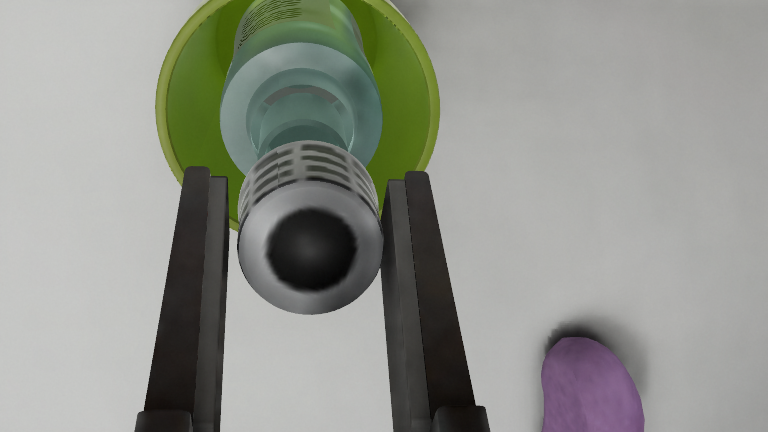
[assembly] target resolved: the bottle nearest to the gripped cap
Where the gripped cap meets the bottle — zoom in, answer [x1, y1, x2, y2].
[200, 80, 440, 320]
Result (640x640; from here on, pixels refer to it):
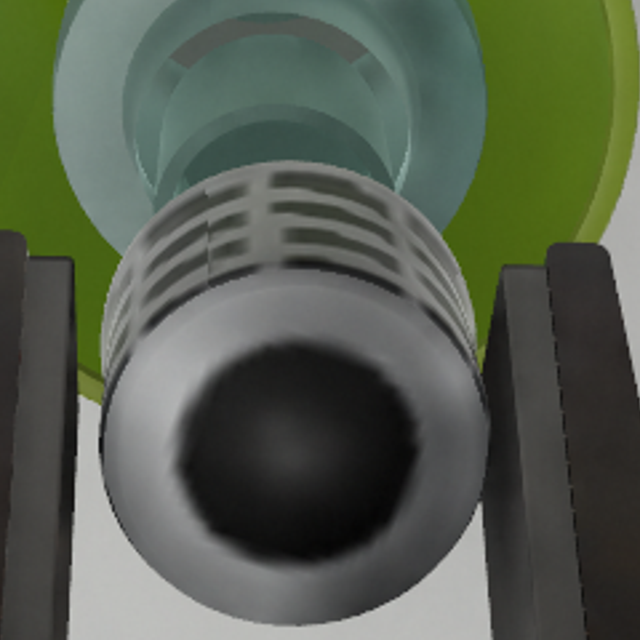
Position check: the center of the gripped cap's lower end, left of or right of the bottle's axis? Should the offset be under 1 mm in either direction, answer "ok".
ok
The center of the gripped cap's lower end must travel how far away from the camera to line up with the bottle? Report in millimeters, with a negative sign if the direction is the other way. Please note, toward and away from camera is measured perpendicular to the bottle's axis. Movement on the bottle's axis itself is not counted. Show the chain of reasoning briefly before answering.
Leading end at x=289, y=341, bottle at x=276, y=221
Gap along the axis ≈ 20.6 mm
Pushed straight on, it lands at x=283, y=244
Its miss has a component of 22.5 px away from the camera
Scale that way ≈ 11.52 px/mm
Offset = 22.5 / 11.52 = 2.0 mm
So: -2.0
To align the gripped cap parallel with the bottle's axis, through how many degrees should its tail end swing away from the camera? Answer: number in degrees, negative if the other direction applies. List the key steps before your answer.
If it were straight, the gripped cap would be seen about 23° from end-on
It's seen about 19° from end-on
Its tail end leans 23 - 19 = 4° towards the camera, so its leading end points away from the camera
So: +4
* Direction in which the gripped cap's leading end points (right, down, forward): [-0.10, -0.32, 0.94]
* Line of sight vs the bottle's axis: 20 degrees
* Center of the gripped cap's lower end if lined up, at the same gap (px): x=282, y=317
